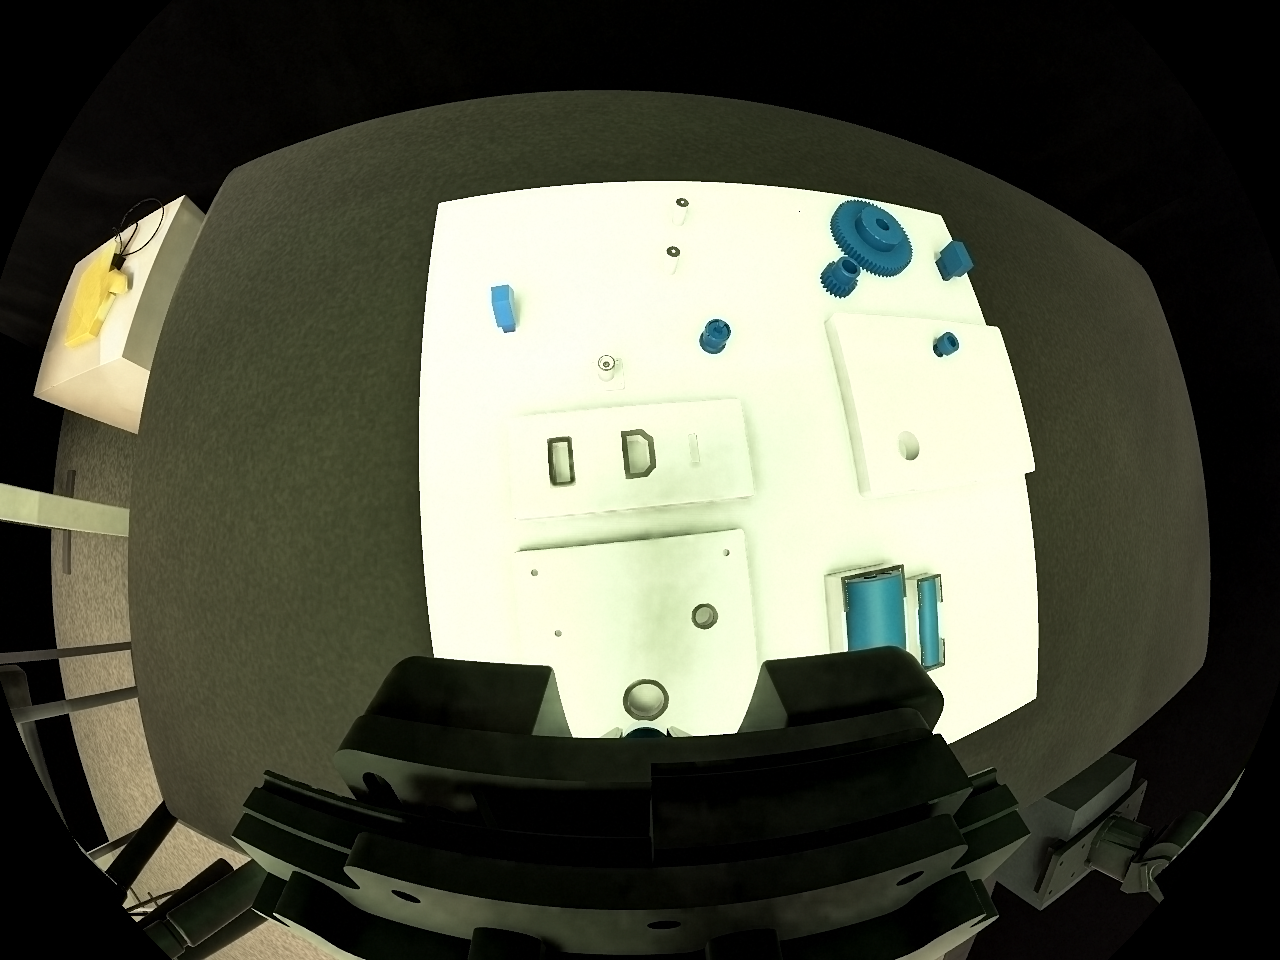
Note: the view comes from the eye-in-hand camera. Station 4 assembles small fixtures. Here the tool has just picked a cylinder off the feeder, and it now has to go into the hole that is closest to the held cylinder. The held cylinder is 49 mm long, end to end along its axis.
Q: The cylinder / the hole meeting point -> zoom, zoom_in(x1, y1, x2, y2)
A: zoom_in(580, 650, 720, 790)
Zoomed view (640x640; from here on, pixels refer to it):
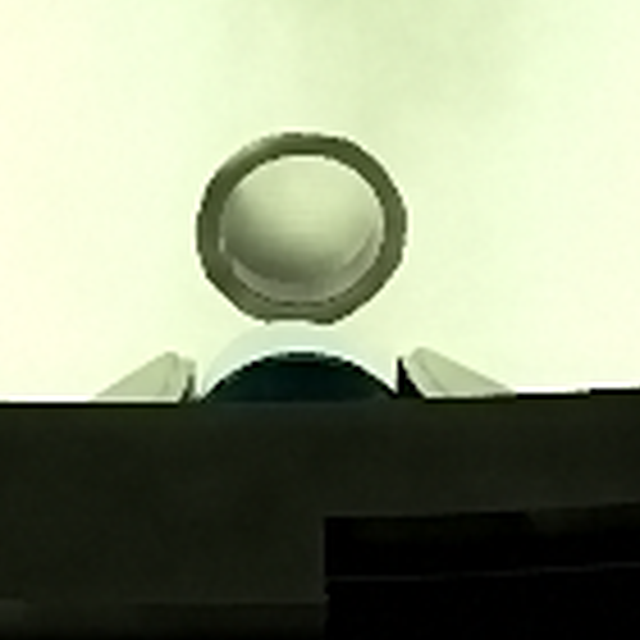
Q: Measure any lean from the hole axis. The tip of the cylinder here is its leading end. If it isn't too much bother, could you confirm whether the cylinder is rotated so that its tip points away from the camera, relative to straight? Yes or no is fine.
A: Yes
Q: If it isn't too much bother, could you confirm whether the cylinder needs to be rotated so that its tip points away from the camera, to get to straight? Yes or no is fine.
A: No
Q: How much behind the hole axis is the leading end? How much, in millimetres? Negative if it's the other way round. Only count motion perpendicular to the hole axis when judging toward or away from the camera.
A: 4.3
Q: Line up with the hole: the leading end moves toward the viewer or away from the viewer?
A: toward
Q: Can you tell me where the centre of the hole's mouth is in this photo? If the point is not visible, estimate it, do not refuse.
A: (302, 231)
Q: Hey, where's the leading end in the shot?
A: (290, 407)
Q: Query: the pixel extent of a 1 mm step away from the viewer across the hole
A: 8.9
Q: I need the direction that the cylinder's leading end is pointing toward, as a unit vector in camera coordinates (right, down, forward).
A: [-0.01, 0.46, 0.89]
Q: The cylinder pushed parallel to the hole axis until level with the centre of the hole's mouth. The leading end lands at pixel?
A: (263, 279)
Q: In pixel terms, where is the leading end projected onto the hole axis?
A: (336, 352)
